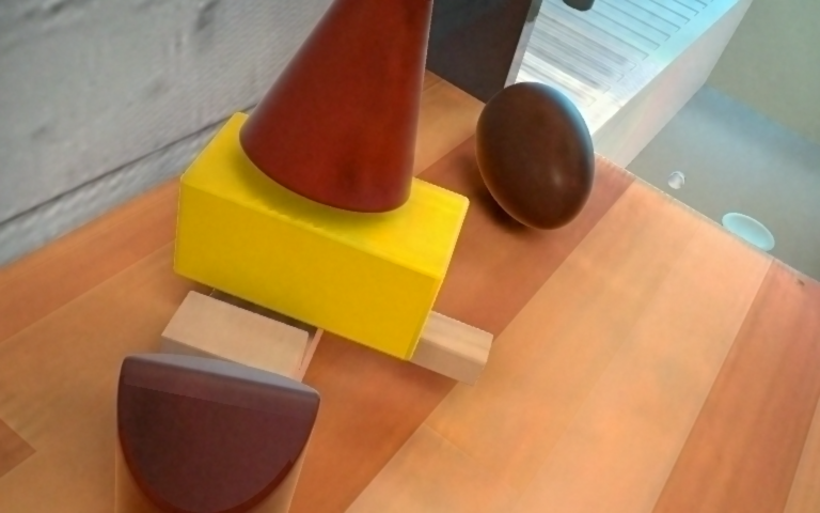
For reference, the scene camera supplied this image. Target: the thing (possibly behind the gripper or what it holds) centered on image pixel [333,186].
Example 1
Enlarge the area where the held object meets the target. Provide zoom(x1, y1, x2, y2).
zoom(80, 0, 560, 480)
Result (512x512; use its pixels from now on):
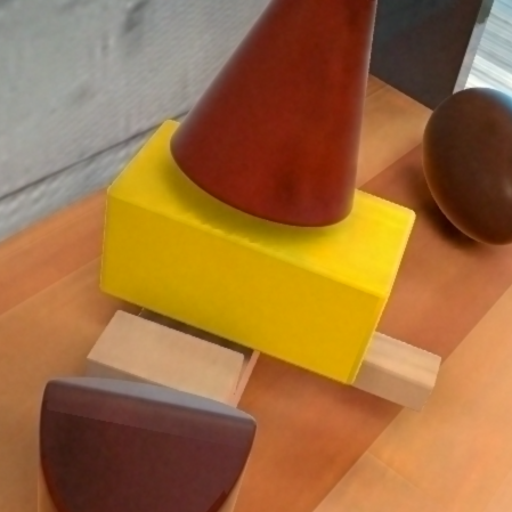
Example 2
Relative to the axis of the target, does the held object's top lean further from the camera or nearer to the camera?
Further
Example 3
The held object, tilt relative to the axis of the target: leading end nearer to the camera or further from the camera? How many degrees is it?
Nearer, 13°
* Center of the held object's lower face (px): (262, 175)
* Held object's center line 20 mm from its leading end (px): (296, 86)
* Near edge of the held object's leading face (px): (254, 218)
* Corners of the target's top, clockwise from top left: (166, 115), (418, 209), (390, 295), (104, 187)
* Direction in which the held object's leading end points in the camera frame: [-0.38, 0.80, 0.46]
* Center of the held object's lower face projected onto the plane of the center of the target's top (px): (257, 196)
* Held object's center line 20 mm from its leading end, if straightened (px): (281, 92)
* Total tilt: 15°
